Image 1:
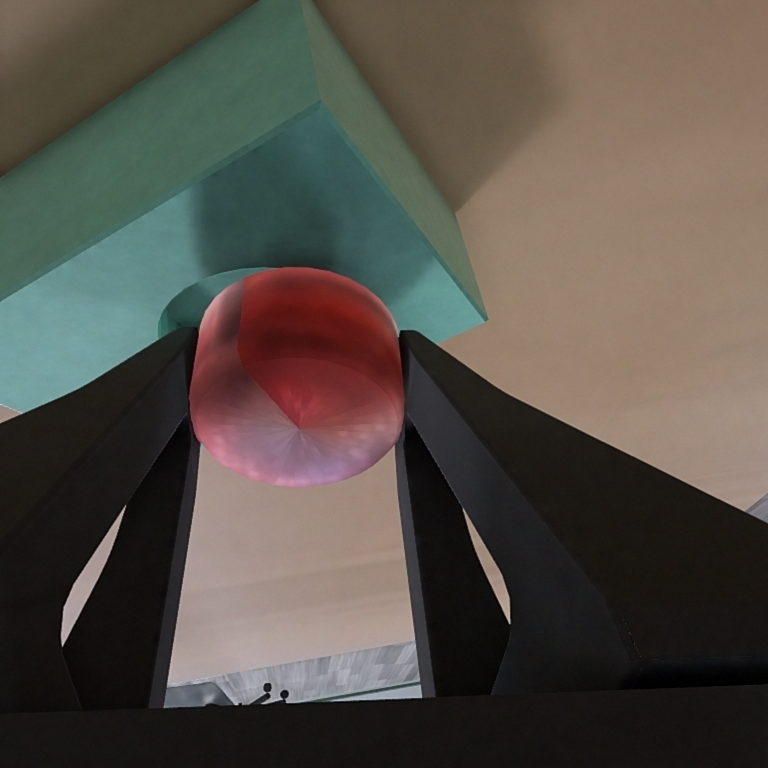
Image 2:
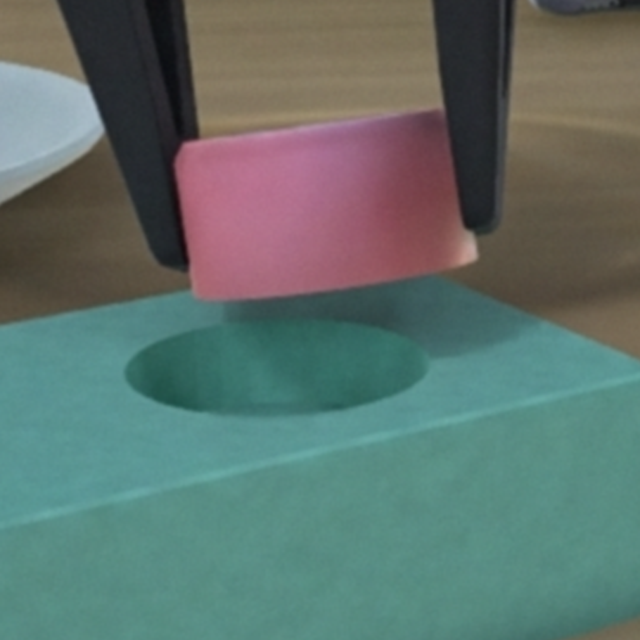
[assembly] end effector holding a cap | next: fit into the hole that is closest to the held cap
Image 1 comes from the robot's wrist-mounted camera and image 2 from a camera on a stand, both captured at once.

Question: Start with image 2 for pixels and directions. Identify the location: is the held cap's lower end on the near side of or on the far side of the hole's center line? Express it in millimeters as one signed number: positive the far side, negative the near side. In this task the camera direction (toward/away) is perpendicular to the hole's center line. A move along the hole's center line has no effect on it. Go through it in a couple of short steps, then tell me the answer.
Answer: Image 2: leading end at [335, 276], hole at [277, 364]
Image 1: leading end at [300, 347], hole at [259, 333]
Let g be the gap along the axis, d the offset away from image 2's camera, and s the offset to the right in image 2
s ≈ 6.8 mm
In image 2 it looks 9.6 mm out along the axis: 0.95 g + 0.31 d = 9.6
In image 1 it looks 2.9 mm out along the axis: 0.8 g - 0.59 d - 0.05 s = 2.9
Solving: g = 8.2 mm, d = 5.7 mm
Final answer: 5.7

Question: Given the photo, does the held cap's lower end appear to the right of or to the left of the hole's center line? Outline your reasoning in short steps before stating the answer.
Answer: Leading end at [335, 276], hole at [277, 364]
Gap along the axis ≈ 8.2 mm
Pushed straight in, it lands at [338, 346]
Its miss has a component of 61.3 px right
Scale that way ≈ 8.97 px/mm
Offset = 61.3 / 8.97 = 6.8 mm
Final answer: Right

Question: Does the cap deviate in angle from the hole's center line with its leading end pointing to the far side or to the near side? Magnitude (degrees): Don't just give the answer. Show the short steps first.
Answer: If it were straight, the cap would be seen about 74° from end-on
It's seen about 85° from end-on
Its back end leans 85 - 74 = 11° to the far side, so its leading end points to the near side
Final answer: Near side, 11 degrees

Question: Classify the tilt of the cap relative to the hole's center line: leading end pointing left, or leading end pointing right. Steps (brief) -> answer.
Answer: Leading end at [335, 276]
10 mm back along its center line: [323, 187]
If it were straight, that would be at [333, 189]
The difference has a component of 9.3 px left
At about 9.0 px/mm, that's 9.3 / 9.0 = 1.0 mm
Its back end leans asin(1.0 / 10) = 6° that way, so its leading end points right
Final answer: Right
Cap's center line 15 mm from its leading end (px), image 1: [300, 417]
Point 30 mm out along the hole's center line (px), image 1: [276, 491]
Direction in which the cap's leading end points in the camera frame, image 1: [-0.07, -0.73, 0.68]
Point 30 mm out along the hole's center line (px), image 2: [266, 98]
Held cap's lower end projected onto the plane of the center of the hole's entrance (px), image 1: [295, 307]

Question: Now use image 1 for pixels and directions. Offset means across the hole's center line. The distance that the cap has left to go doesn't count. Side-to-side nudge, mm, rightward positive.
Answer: -6.6 mm

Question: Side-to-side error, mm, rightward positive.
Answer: 6.6 mm
